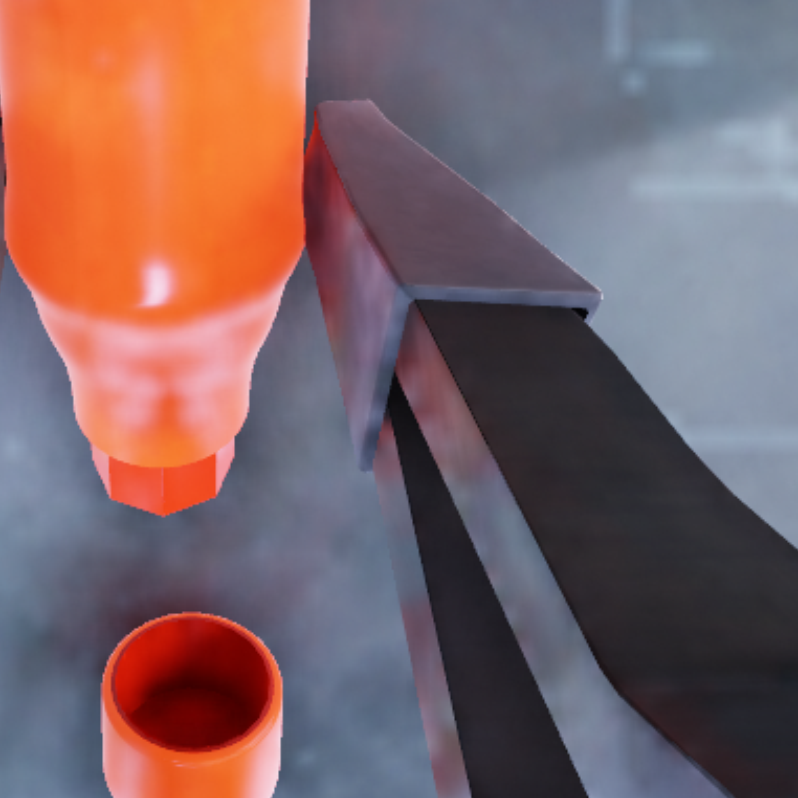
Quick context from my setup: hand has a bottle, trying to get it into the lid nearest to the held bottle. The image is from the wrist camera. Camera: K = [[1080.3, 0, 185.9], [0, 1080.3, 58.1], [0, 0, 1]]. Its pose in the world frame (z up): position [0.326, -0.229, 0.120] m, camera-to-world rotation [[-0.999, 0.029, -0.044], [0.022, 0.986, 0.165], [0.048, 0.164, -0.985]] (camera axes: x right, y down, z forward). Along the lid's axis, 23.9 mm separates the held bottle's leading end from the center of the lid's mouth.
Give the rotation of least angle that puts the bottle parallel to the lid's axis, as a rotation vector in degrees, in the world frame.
[12, -1, -2]

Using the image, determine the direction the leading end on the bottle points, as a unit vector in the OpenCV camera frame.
[0.01, 0.88, 0.48]

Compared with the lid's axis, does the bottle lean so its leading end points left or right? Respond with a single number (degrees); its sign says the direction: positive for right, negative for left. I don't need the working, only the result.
1

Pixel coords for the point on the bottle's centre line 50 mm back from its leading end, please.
(153, 66)

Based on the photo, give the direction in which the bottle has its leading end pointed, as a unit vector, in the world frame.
[0.00, 0.95, -0.33]

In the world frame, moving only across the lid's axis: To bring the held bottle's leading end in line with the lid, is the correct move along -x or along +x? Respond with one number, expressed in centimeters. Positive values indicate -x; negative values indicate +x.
0.32

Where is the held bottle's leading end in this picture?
(163, 456)

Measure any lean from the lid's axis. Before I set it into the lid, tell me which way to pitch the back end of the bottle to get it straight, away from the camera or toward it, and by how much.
Away from the camera by 12°

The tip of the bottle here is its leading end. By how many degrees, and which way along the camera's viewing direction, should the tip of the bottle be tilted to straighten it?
12° toward the camera

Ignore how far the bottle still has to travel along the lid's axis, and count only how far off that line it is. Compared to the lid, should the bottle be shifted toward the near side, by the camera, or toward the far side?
Toward the near side, 7.2 mm.

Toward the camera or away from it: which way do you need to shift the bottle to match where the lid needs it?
Toward

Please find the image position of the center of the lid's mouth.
(192, 679)

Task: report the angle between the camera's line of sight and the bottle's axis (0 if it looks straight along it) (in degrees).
41°

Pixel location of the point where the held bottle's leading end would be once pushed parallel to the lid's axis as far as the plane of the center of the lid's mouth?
(162, 628)
